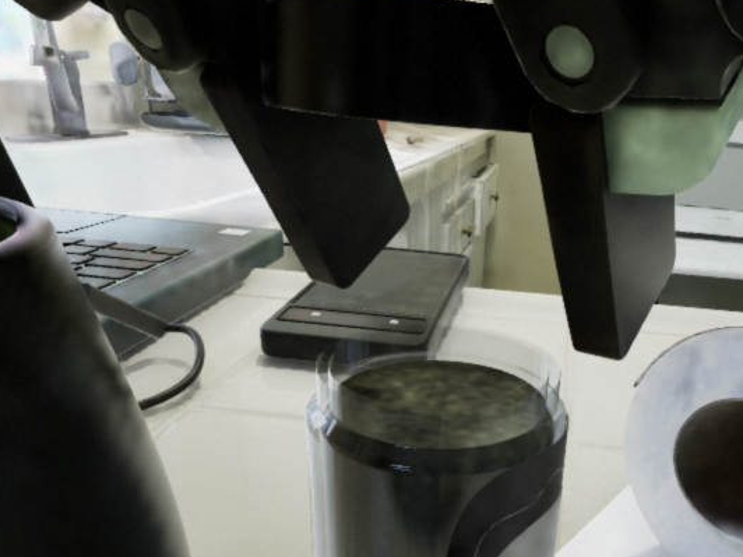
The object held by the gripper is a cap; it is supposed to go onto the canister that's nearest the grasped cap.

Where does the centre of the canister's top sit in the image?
[440, 392]
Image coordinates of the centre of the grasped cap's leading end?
[444, 118]
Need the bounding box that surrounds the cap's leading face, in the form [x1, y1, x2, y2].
[264, 102, 614, 136]
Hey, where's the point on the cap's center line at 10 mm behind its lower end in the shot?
[448, 34]
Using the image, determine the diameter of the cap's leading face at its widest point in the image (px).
352
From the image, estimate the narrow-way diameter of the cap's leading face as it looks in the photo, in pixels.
13
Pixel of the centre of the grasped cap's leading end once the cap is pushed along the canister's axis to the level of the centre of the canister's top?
[436, 414]
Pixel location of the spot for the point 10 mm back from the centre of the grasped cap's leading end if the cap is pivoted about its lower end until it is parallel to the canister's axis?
[447, 34]
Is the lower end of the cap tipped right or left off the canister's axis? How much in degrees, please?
1° left
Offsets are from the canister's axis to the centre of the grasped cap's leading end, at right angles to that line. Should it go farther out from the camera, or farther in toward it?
Farther out from the camera, 8.4 mm.
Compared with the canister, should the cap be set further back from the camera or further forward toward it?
Further back
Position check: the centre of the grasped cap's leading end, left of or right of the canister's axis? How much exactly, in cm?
0.05 cm left
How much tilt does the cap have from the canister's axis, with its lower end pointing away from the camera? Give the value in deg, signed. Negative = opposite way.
-1
